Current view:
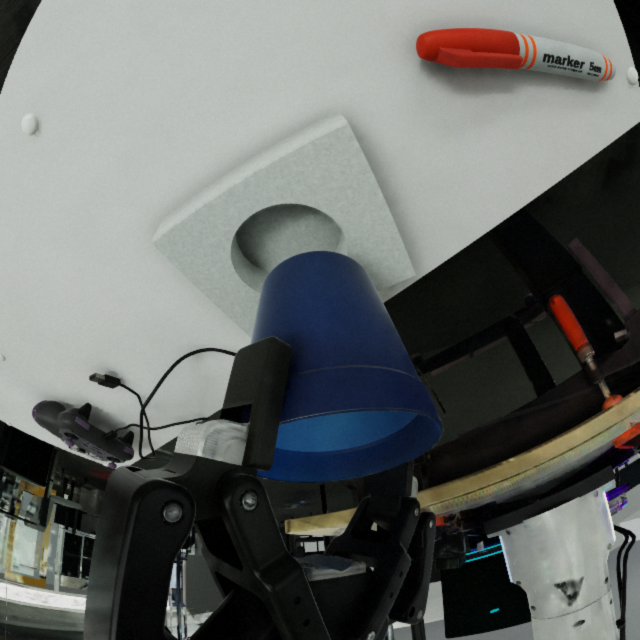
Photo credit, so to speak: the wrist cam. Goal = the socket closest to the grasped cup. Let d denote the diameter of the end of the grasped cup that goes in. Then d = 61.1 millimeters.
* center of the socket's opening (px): (289, 256)
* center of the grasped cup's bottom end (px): (316, 294)
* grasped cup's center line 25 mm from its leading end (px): (321, 331)
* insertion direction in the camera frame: [-0.09, -0.73, 0.68]
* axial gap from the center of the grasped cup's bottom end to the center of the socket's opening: 0.0178 m
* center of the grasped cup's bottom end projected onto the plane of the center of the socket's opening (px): (314, 272)
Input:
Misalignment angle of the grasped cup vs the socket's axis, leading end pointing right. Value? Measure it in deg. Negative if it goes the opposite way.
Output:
0
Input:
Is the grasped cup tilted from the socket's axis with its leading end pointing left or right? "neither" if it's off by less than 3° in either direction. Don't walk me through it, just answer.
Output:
neither
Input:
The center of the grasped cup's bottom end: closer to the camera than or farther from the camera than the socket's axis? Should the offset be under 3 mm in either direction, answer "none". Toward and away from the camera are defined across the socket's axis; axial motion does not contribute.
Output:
farther
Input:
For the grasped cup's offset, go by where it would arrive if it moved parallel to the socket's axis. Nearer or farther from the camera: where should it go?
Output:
nearer
